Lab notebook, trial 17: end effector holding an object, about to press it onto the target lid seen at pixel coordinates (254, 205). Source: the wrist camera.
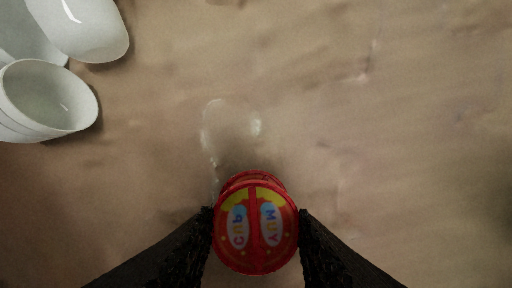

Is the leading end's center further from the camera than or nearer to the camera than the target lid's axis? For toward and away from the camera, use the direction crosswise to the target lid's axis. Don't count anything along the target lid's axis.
further

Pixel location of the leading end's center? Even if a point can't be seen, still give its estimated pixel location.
(255, 223)

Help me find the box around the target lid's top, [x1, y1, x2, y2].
[218, 170, 289, 241]

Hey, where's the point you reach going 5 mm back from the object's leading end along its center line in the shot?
(255, 227)

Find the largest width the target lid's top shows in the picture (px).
72 px

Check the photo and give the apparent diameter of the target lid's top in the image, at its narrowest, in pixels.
71 px

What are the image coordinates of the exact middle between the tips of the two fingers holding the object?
(255, 217)

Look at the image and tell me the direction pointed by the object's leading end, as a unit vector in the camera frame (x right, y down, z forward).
[0.00, 0.04, 1.00]

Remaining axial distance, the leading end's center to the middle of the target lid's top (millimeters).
23 mm

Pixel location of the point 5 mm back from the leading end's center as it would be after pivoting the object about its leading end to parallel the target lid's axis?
(255, 227)

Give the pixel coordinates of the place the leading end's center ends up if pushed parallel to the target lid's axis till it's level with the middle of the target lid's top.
(255, 209)

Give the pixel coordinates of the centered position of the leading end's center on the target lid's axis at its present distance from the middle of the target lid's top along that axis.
(254, 219)

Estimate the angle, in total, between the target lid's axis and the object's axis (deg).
1 degree
